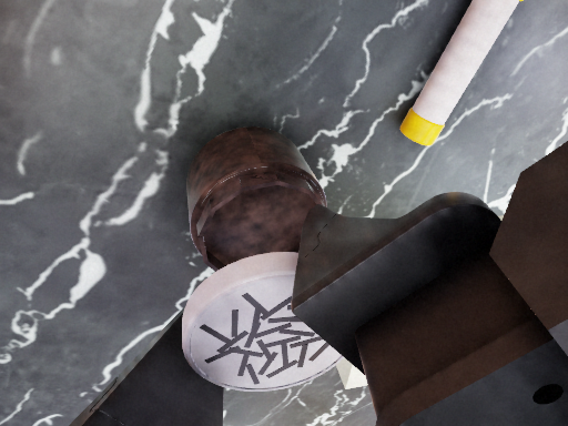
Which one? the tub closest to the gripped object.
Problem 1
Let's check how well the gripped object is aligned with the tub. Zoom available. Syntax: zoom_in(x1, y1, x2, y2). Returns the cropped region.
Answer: zoom_in(100, 80, 430, 410)
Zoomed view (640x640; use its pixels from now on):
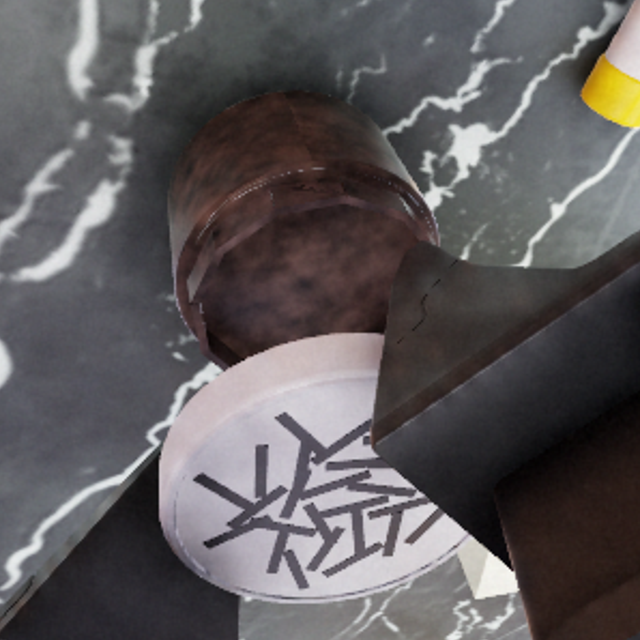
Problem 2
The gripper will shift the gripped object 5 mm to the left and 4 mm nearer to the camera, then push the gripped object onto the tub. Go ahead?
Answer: No. That move goes the wrong way. Swing the gripped object's tail end 4° to the right, pivoting on its leading end. Shift the gripped object 5 mm to the right and 4 mm nearer to the camera. Then slide it straight on.
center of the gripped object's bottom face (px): (331, 456)
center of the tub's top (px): (321, 304)
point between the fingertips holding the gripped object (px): (315, 348)
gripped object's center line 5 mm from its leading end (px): (336, 485)
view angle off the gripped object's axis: 50°
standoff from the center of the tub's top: 27 mm
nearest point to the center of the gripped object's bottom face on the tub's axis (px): (362, 430)
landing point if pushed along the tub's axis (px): (294, 329)
